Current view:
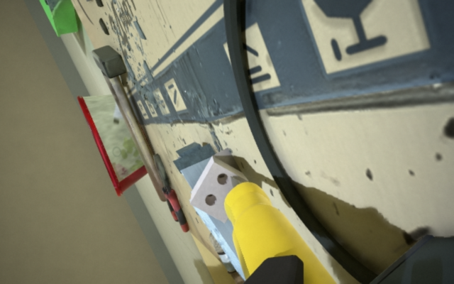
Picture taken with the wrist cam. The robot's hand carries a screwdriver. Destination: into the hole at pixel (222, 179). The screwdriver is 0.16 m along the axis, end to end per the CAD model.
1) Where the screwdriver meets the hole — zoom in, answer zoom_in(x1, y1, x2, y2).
zoom_in(170, 130, 270, 230)
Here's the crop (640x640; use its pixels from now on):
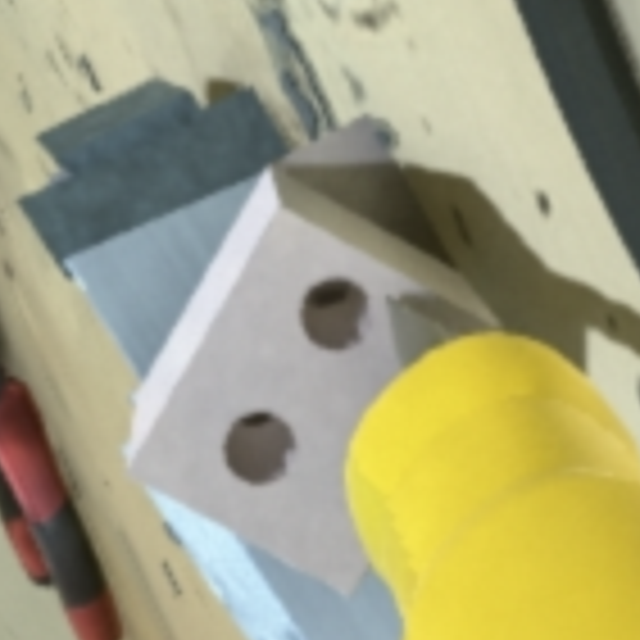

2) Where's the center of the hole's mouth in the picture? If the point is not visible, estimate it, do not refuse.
(337, 315)

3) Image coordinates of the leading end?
(404, 313)

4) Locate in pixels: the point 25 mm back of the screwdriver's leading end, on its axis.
(442, 386)

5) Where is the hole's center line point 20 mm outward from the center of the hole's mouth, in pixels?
(349, 348)

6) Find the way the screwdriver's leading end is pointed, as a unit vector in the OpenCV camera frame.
[-0.14, -0.19, 0.97]

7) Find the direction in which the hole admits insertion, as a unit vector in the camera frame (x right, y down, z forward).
[-0.08, -0.06, 1.00]

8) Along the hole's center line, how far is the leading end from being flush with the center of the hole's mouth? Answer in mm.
Hard to tell when looking along the axis: probably 0 to 13 mm. A side view would settle it.

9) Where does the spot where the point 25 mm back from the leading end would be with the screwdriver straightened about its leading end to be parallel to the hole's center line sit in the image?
(428, 355)

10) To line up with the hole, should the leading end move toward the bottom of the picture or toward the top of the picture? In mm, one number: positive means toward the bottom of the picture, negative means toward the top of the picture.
0

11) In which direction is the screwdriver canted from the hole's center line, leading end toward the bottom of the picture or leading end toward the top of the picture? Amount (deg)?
7° up

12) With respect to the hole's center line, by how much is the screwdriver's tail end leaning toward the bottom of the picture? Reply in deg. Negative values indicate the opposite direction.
+7

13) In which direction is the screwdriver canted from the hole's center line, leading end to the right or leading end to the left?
left

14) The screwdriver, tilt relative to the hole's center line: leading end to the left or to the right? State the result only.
left

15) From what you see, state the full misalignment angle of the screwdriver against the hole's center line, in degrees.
8
